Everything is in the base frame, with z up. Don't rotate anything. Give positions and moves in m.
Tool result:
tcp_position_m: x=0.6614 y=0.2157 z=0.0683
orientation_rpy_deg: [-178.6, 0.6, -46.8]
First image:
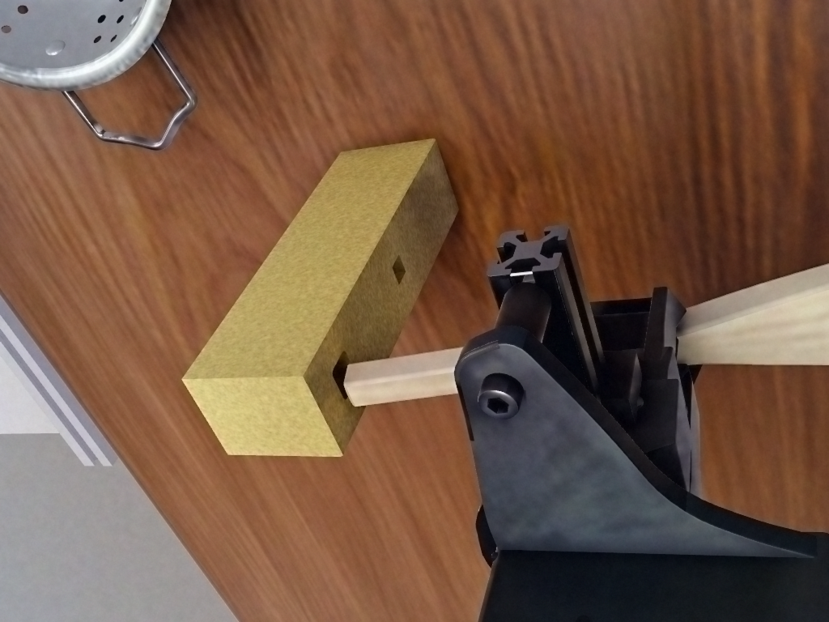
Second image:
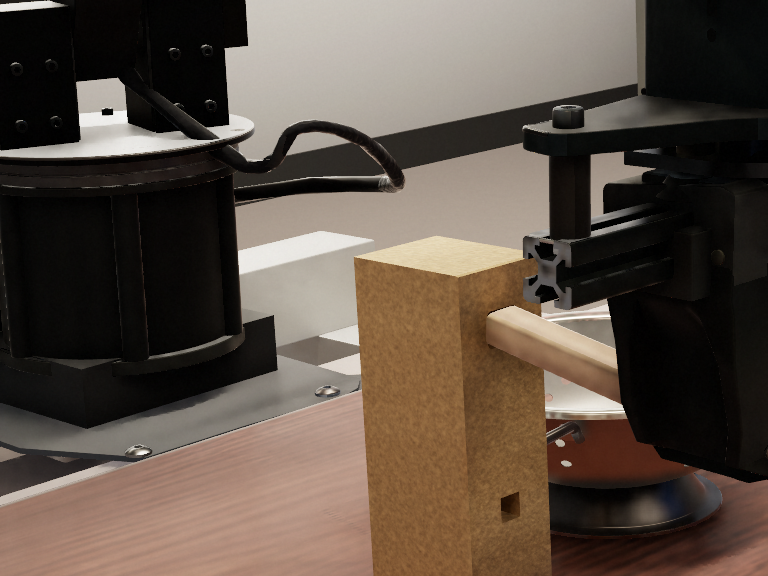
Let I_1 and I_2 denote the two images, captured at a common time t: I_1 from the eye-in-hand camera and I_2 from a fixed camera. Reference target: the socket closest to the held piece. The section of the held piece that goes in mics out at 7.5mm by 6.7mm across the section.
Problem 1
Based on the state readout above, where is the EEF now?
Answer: x=0.6614 y=0.2157 z=0.0683
